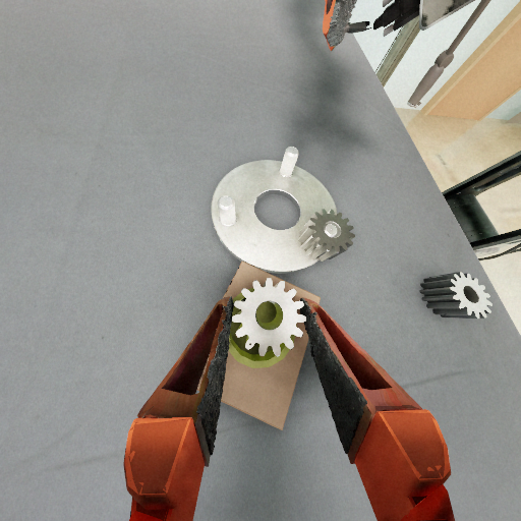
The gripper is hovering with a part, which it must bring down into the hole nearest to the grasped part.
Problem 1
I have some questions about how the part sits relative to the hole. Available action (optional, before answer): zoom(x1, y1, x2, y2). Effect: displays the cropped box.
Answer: zoom(180, 240, 330, 390)
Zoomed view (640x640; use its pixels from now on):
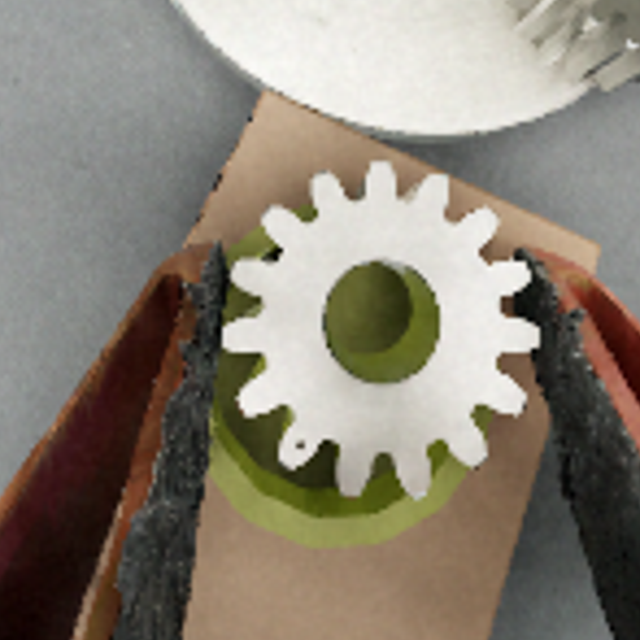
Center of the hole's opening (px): (343, 361)
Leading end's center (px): (367, 306)
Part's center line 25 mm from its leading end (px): (382, 320)
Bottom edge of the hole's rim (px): (343, 519)
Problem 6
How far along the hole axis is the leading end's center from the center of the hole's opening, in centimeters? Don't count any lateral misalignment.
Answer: Can't tell exactly from nearly end-on: probably 0 to 0.9 cm. A side view would settle it.
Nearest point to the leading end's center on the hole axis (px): (346, 362)
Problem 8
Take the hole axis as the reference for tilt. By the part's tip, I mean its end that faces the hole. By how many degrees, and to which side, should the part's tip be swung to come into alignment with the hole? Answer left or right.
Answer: 5 degrees, left
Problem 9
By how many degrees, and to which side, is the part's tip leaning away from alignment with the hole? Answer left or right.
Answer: 5 degrees, right
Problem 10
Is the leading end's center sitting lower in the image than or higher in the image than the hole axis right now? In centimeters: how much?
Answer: Higher, 0.9 cm
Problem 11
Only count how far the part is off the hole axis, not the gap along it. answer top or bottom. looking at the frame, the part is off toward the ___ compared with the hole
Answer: top
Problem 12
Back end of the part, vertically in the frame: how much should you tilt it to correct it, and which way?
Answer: 3°, up
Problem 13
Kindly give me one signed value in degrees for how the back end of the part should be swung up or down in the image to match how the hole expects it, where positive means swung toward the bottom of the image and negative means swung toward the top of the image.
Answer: -3°
